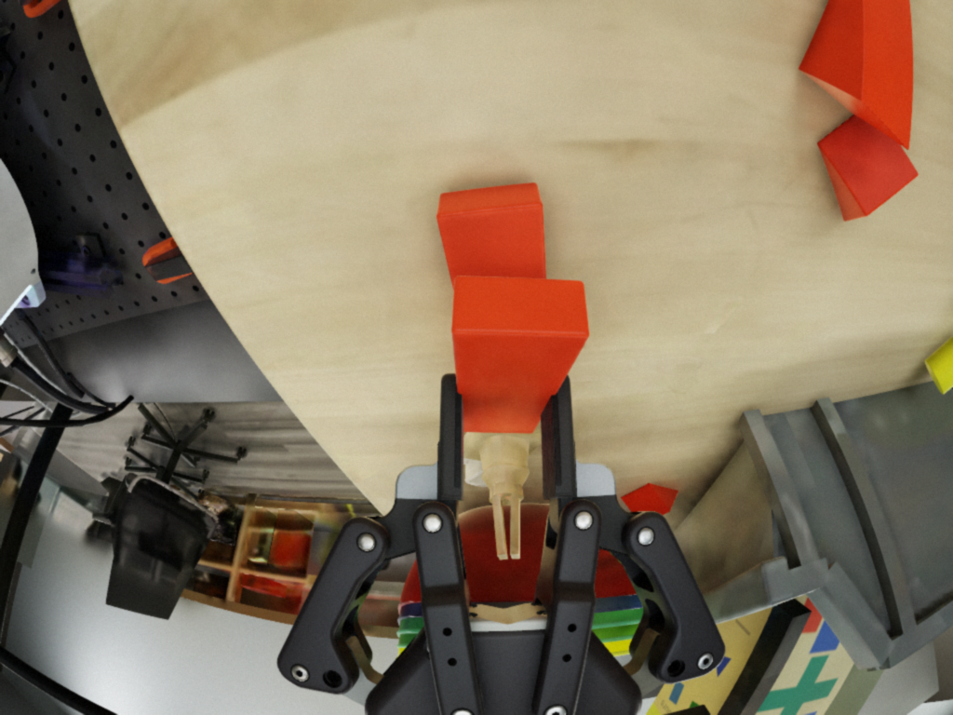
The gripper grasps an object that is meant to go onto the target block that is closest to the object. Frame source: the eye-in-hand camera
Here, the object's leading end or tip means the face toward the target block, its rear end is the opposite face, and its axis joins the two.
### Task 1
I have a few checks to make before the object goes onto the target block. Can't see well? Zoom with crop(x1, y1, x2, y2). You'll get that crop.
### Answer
crop(280, 140, 680, 540)
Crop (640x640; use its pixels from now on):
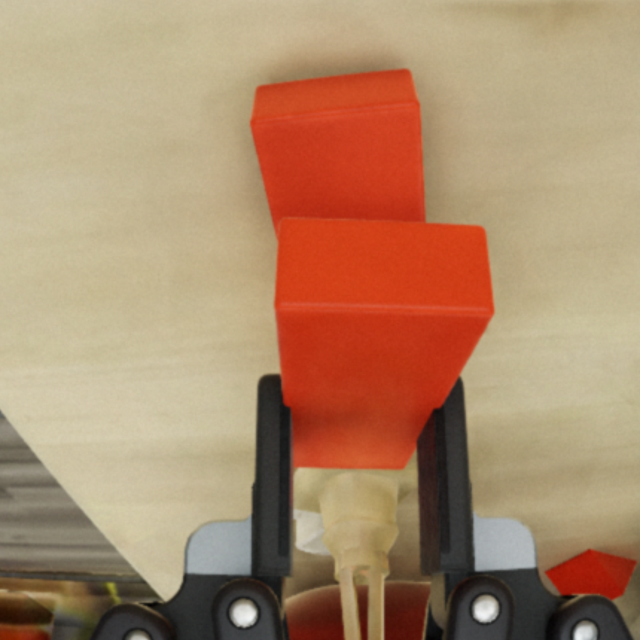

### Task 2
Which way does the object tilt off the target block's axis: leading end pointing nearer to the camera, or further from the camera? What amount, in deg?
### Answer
17.2° nearer

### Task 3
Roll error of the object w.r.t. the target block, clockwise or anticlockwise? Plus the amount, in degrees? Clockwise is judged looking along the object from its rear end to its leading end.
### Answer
8.9° clockwise

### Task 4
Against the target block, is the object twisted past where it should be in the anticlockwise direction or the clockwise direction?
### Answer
clockwise
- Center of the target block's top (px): [359, 295]
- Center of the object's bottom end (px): [361, 345]
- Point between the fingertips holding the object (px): [357, 386]
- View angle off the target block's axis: 44.7°
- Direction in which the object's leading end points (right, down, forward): [0.02, -0.92, 0.40]
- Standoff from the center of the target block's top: 13.5 mm
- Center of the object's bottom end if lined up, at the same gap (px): [362, 344]
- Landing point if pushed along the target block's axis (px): [358, 297]
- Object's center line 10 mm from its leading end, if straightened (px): [363, 386]
